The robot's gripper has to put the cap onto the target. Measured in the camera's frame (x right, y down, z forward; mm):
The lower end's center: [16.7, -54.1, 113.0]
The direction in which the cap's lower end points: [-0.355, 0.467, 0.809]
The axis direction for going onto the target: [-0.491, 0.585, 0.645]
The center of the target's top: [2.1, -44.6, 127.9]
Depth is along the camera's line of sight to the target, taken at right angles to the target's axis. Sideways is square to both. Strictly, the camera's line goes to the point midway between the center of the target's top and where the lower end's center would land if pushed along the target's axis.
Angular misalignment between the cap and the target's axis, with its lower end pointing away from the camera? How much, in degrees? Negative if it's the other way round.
+13
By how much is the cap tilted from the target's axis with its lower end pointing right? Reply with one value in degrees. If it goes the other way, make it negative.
+4
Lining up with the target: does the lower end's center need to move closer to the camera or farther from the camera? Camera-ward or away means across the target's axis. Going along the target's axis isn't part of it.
farther
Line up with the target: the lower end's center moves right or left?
left
